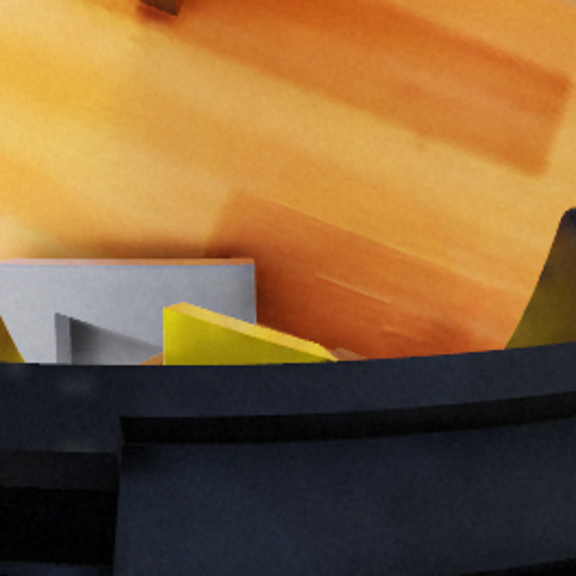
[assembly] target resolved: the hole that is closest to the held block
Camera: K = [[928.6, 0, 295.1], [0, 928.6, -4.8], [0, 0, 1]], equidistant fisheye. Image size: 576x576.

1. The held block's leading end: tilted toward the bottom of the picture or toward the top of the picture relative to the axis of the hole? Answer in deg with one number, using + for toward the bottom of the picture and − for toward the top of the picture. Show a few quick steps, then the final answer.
Leading end at [254, 421]
10 mm back along its center line: [254, 429]
If it were straight, that would be at [255, 433]
The difference has a component of 4.0 px toward the top of the picture
At about 5.15 px/mm, that's 4.0 / 5.15 = 0.8 mm
Its back end leans asin(0.8 / 10) = 5° that way, so its leading end points toward the bottom of the picture
Answer: 5

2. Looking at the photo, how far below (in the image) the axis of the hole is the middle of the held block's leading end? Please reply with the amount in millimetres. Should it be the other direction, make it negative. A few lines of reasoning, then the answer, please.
Leading end at [254, 421], hole at [126, 424]
Gap along the axis ≈ 28.6 mm
Pushed straight in, it lands at [251, 393]
Its miss has a component of 33.8 px toward the top of the picture
Scale that way ≈ 4.24 px/mm
Offset = 33.8 / 4.24 = 8.0 mm
Answer: -8.0
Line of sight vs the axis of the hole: 15°
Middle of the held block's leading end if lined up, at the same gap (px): [109, 456]
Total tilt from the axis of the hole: 5°
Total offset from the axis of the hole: 29.2 mm
